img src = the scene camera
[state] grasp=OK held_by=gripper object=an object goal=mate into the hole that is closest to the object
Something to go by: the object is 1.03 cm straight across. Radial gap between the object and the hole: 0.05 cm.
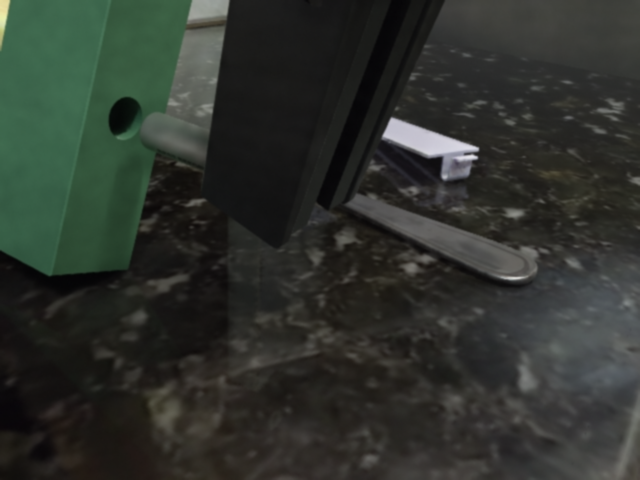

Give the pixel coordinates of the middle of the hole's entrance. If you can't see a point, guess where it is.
[125, 118]
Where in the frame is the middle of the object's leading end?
[152, 130]
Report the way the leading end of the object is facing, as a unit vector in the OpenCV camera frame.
[-0.86, -0.35, 0.38]
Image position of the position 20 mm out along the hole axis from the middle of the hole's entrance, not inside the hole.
[182, 136]
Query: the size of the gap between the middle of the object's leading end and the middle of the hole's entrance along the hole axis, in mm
5.0
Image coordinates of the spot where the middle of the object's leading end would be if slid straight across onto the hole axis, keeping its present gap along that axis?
[139, 122]
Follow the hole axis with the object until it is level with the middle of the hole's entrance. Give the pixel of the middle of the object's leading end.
[138, 125]
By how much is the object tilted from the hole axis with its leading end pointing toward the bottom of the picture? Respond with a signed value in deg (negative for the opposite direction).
-2
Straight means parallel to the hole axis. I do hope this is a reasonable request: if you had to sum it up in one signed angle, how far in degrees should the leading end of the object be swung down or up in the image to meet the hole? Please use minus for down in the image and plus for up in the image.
-2°
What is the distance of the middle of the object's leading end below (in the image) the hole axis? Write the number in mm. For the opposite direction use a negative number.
0.8
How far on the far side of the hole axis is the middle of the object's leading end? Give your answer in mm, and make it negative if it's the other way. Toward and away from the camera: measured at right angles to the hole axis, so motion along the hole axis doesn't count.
5.0
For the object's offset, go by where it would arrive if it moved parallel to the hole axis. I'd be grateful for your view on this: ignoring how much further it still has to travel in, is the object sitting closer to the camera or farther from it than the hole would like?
farther
